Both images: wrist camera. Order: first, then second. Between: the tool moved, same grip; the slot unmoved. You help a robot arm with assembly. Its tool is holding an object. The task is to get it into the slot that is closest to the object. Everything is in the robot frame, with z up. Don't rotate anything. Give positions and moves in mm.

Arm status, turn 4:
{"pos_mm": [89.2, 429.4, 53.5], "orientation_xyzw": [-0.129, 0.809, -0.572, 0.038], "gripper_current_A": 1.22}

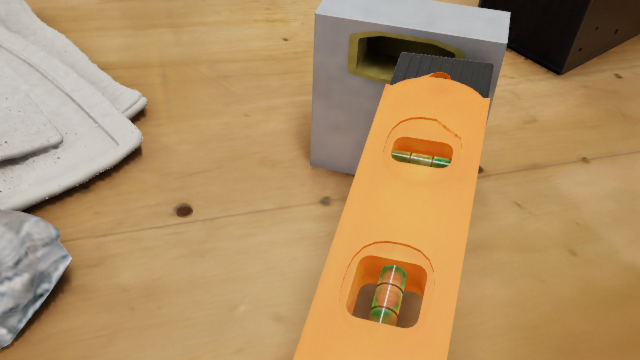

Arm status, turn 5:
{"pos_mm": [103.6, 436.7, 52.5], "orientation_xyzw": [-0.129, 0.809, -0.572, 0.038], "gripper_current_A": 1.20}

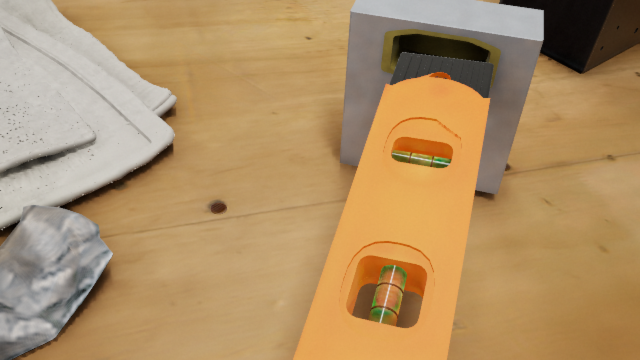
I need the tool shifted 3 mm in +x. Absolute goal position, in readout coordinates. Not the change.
[106.6, 436.7, 52.5]
